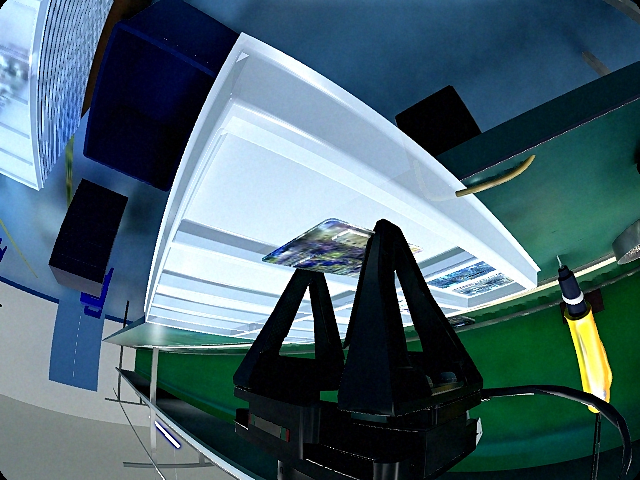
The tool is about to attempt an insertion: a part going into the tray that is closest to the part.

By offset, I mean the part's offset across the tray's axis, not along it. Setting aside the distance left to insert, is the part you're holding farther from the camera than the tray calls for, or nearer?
Nearer
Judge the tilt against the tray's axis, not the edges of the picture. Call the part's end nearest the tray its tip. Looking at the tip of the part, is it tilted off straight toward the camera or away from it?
Toward
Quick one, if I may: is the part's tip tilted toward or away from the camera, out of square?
Toward
